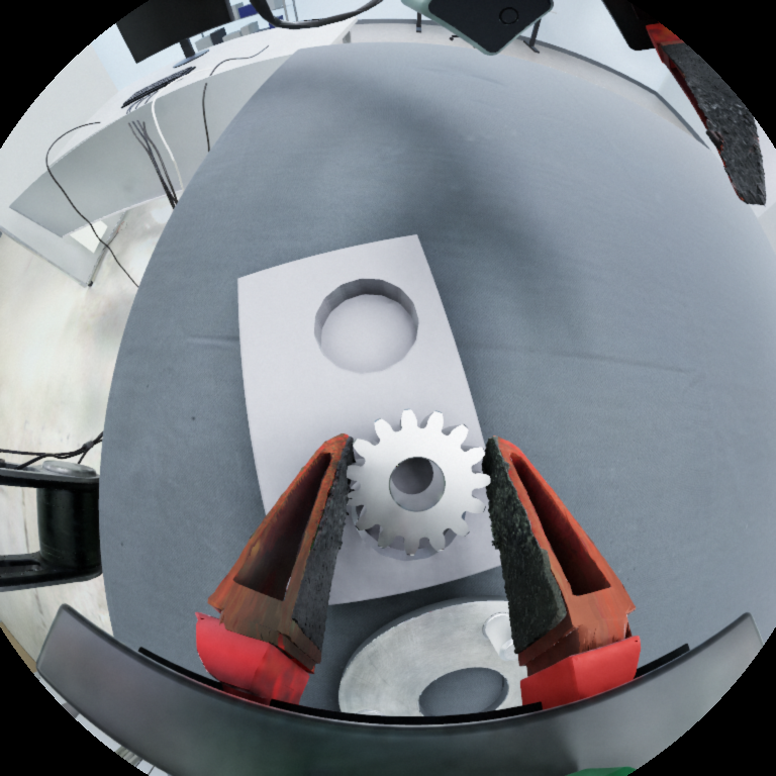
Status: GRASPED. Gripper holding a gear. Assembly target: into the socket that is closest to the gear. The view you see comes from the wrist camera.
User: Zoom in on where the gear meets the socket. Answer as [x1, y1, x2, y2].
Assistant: [270, 270, 570, 570]
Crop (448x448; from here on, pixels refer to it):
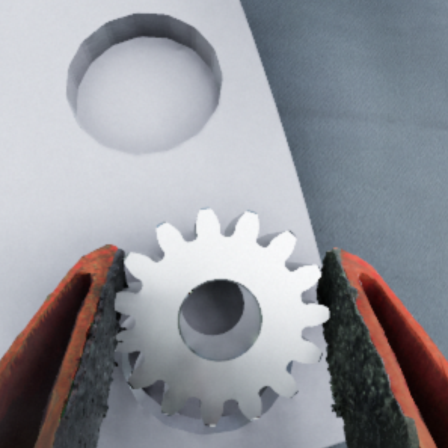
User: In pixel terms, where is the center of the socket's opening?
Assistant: [208, 352]
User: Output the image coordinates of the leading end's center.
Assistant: [212, 304]
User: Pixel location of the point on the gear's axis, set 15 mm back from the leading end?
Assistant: [216, 313]
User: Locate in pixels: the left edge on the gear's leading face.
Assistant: [123, 303]
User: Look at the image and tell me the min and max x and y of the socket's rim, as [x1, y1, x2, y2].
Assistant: [121, 266, 295, 433]
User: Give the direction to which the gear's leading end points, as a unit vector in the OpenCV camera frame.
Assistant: [0.02, 0.15, 0.99]
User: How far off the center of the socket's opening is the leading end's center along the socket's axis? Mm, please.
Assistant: Can't tell exactly from nearly end-on: roughly 4 to 17 mm. A look from the side would settle it.
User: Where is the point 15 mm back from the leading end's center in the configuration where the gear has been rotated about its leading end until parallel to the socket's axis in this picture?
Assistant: [217, 307]
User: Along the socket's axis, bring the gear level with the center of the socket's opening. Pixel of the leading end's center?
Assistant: [209, 302]
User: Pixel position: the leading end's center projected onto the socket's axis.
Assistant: [211, 359]
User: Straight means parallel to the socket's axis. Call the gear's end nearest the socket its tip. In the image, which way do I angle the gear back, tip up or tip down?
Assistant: Tip down
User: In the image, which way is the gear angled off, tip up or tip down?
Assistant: Tip up
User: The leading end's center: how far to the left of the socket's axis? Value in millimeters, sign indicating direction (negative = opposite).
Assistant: -0.3
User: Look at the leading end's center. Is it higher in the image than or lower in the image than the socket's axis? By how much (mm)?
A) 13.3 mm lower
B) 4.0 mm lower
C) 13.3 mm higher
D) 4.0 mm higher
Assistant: C
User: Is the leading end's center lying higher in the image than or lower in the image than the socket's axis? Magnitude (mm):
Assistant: 13.3 mm higher
